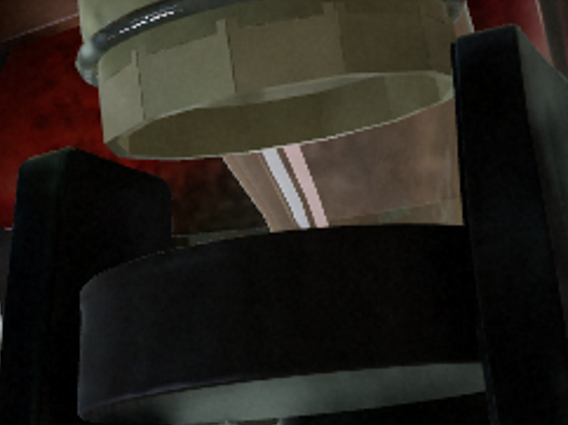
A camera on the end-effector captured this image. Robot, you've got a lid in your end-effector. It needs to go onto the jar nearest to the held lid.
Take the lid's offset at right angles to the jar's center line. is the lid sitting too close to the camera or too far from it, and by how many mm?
too close to the camera, 6.2 mm
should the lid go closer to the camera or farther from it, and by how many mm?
farther from the camera, 6.2 mm
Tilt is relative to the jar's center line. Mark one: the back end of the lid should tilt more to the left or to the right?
right
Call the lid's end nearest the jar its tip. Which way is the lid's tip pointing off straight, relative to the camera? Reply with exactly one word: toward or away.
away
